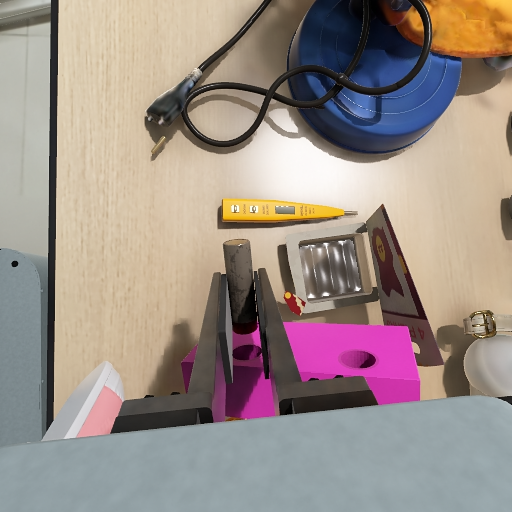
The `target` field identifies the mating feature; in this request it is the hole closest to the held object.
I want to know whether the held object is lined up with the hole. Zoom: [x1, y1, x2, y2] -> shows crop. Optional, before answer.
[170, 230, 340, 400]
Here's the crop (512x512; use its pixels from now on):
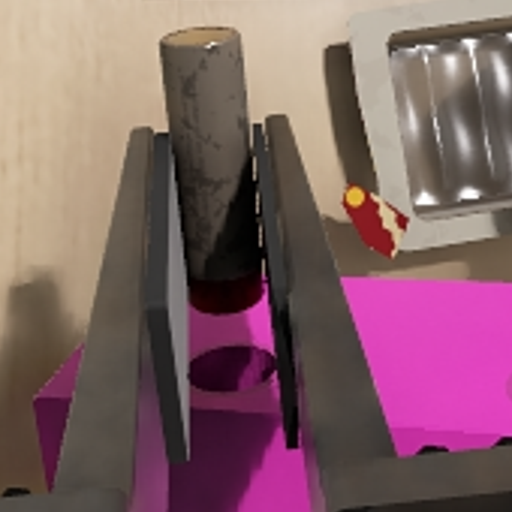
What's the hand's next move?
Move the held object 0.0020 m away from the camera. Then push it straight in.
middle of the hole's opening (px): (231, 367)
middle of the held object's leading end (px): (226, 303)
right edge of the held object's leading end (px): (264, 299)
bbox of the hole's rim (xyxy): [185, 345, 276, 392]
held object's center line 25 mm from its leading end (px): (213, 174)
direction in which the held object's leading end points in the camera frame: [0.08, 0.96, 0.27]
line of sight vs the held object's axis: 62.8 deg
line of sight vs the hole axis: 61.1 deg
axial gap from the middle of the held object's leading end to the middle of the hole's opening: 0.0140 m
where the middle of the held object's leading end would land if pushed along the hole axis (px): (234, 372)
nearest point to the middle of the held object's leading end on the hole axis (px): (223, 299)
